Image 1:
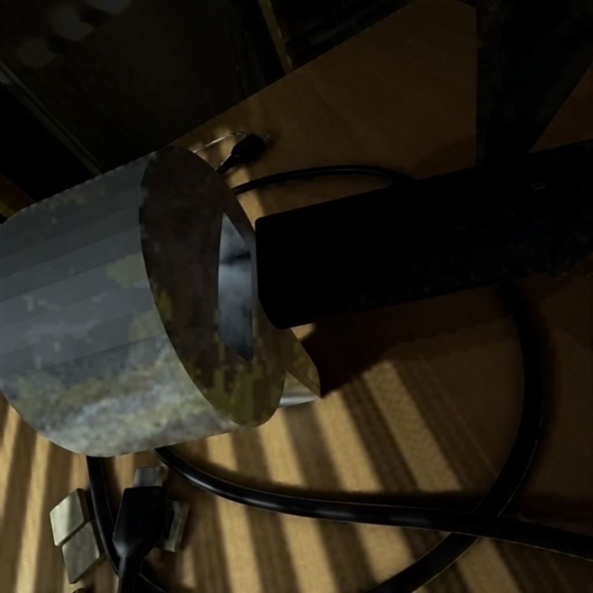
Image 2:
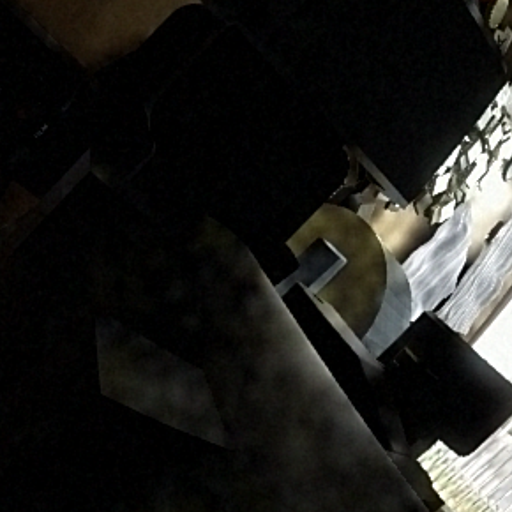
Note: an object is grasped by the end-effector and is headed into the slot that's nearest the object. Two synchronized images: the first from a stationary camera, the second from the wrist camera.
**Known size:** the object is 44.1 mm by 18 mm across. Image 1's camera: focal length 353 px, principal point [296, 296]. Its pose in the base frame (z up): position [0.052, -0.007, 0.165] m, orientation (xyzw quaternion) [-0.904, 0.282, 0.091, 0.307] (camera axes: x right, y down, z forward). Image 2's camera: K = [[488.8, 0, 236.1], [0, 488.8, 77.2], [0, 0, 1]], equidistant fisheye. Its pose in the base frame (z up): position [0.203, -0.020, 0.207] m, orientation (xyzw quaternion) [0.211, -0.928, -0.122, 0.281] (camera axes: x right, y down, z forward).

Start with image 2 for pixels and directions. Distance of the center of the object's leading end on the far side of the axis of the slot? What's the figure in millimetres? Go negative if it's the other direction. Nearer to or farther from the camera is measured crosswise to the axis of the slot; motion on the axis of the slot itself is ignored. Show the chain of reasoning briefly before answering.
Image 2: leading end at [258, 283], slot at [295, 284]
Image 1: leading end at [261, 271], slot at [236, 284]
Let g be the gap along the axis, d the offset away from image 2's camera, and s the offset downward in image 2
s ≈ 9.3 mm
In image 2 it looks 13.5 mm out along the axis: 0.55 g + 0.84 d - 0.03 s = 13.5
In image 1 it looks 9.6 mm out along the axis: 0.93 g + 0.32 d + 0.17 s = 9.6
Solving: g = 3.8 mm, d = 13.9 mm
Answer: 13.9

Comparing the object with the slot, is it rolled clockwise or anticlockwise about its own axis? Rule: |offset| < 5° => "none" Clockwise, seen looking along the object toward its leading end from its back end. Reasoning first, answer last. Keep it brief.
Across its leading end, its midline runs from [222, 310] to [295, 254]
Matched to the slot, that would run from [224, 314] to [292, 250]
So it's rolled about 9° clockwise
Answer: Clockwise

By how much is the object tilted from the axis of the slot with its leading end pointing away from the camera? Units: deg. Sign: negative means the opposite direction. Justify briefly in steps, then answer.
If it were straight, the object would be seen about 37° from end-on
It's seen about 47° from end-on
Its back end leans 47 - 37 = 10° further from the camera, so its leading end points nearer to the camera
Answer: -10

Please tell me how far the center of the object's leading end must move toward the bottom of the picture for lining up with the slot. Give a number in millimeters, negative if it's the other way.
-9.3

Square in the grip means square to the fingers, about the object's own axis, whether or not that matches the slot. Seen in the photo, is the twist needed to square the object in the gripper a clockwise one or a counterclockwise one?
It's a counterclockwise twist.

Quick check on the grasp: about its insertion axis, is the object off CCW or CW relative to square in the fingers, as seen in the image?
CW

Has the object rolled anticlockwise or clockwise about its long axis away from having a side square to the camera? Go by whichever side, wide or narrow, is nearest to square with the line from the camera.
Clockwise
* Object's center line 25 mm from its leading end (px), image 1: [332, 255]
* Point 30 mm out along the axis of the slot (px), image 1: [331, 254]
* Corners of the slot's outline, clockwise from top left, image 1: [221, 208], [250, 250], [253, 368], [215, 335]
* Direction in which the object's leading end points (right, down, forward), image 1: [-0.97, 0.22, 0.06]
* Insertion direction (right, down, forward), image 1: [-0.94, 0.27, 0.22]
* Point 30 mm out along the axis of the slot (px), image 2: [262, 259]
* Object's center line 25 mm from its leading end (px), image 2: [222, 258]
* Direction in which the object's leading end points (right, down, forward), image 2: [0.62, 0.66, 0.43]
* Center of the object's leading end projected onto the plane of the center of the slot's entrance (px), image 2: [262, 286]
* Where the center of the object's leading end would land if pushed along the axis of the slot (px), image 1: [252, 274]
